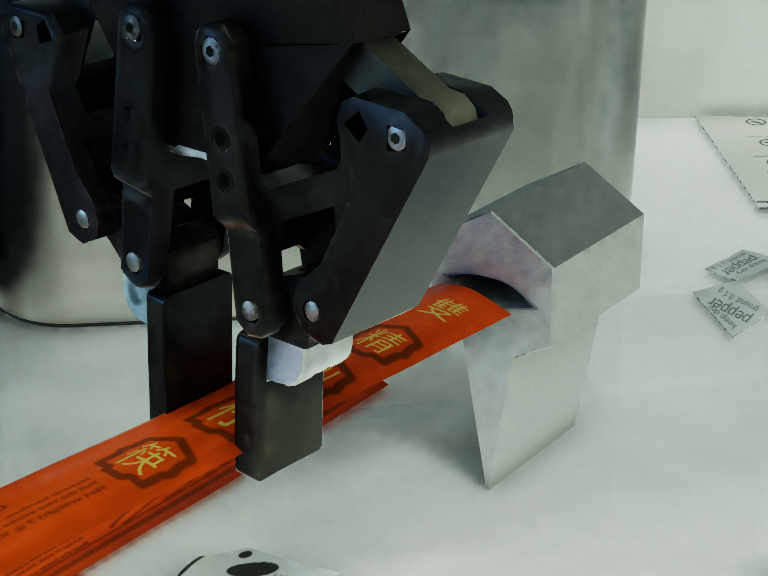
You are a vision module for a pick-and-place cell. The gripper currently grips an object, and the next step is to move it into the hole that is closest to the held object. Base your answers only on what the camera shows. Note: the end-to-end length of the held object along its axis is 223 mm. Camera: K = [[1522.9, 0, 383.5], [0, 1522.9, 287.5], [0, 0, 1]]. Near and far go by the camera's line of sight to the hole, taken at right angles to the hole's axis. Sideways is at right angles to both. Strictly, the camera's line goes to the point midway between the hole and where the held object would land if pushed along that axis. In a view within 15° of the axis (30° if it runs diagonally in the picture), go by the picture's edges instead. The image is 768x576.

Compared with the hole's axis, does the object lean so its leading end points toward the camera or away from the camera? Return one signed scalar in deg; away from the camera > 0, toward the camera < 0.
-2
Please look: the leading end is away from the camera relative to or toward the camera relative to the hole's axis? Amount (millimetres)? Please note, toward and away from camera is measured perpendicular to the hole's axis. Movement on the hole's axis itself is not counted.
5.5 mm away
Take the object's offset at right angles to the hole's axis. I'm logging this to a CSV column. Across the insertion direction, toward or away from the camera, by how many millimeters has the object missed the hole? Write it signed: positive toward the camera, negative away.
-5.5
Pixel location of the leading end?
(475, 297)
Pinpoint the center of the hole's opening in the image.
(489, 290)
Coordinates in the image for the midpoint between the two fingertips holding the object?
(237, 440)
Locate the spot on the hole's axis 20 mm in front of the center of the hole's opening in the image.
(447, 315)
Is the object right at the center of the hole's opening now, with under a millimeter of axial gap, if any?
yes
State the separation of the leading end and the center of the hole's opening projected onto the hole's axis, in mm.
0.7
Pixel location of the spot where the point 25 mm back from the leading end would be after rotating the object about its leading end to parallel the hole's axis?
(421, 329)
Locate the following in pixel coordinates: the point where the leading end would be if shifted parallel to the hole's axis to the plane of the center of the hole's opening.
(476, 297)
